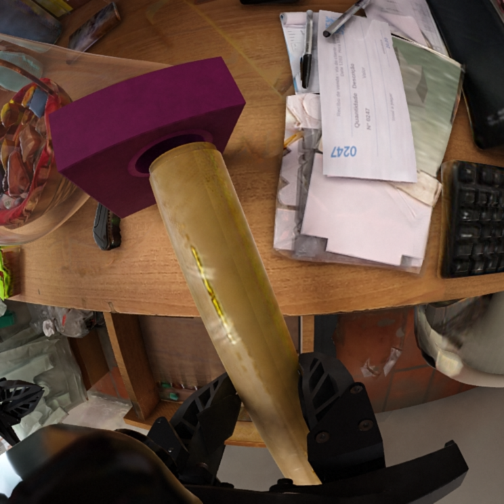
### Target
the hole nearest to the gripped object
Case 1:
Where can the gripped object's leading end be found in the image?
x=182, y=160
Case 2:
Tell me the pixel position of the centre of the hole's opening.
x=170, y=155
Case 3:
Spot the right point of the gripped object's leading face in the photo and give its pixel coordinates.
x=216, y=148
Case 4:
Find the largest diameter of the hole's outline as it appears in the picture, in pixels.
76
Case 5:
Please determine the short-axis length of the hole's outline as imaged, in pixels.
28
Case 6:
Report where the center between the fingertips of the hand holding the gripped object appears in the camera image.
x=270, y=370
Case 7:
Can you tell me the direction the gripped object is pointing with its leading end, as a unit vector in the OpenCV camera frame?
[-0.36, -0.93, -0.06]
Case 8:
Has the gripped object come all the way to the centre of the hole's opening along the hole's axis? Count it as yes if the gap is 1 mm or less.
no
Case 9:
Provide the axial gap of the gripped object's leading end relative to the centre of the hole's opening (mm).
8.3
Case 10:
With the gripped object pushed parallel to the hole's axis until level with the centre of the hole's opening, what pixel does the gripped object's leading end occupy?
x=178, y=148
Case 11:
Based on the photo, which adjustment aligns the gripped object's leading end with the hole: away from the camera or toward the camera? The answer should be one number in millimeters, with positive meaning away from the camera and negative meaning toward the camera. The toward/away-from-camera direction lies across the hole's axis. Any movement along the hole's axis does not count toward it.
5.8
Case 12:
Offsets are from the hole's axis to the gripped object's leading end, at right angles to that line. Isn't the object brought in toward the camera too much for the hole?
Yes
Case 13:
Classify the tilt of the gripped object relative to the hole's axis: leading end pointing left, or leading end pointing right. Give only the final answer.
right
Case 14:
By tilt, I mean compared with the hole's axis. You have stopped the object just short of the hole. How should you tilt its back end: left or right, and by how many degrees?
Right, 3°
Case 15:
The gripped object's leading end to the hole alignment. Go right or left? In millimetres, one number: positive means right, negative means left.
-5.4
